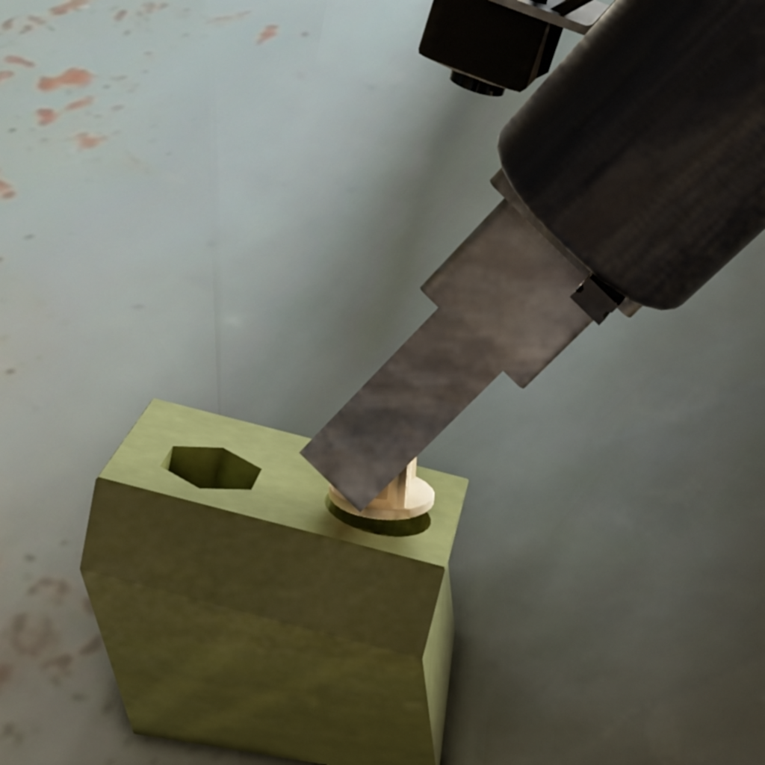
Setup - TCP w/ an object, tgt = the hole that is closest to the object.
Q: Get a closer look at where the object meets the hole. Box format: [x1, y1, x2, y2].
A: [270, 420, 470, 620]
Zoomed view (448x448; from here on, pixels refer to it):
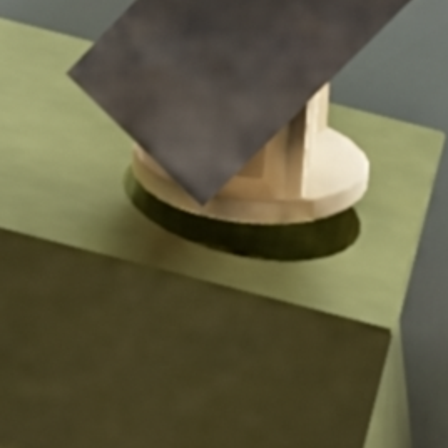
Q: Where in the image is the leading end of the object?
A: (248, 176)
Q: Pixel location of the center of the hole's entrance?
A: (242, 203)
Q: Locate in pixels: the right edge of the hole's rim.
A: (361, 231)
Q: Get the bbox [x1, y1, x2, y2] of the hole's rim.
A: [122, 147, 360, 261]
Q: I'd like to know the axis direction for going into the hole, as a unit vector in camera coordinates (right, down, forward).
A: [-0.21, 0.91, 0.36]
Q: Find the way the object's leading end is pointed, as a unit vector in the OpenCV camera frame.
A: [-0.08, 0.94, 0.34]
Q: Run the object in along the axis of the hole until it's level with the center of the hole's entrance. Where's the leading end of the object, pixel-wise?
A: (239, 218)
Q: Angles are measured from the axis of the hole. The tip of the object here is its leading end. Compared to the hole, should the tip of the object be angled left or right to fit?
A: Left.
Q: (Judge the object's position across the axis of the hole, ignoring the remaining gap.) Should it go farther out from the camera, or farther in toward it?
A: Farther out from the camera, 3.8 mm.
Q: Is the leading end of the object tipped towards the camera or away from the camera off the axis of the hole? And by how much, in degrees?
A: 1 degree towards
